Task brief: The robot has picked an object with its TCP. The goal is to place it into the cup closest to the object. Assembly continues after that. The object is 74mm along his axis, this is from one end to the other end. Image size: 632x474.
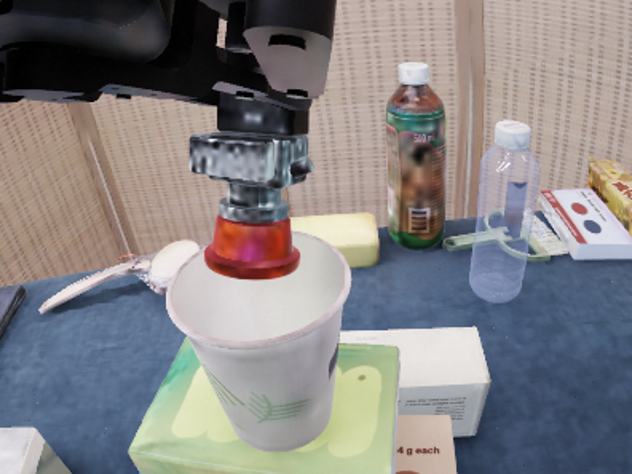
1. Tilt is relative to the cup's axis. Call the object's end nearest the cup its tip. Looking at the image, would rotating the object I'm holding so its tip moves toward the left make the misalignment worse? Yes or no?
Yes
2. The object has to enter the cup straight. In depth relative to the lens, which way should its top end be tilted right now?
Toward the lens
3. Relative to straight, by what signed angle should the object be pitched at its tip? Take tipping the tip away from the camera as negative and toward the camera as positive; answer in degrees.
-14°
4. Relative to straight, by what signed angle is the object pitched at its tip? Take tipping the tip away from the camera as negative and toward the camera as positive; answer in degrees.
+14°
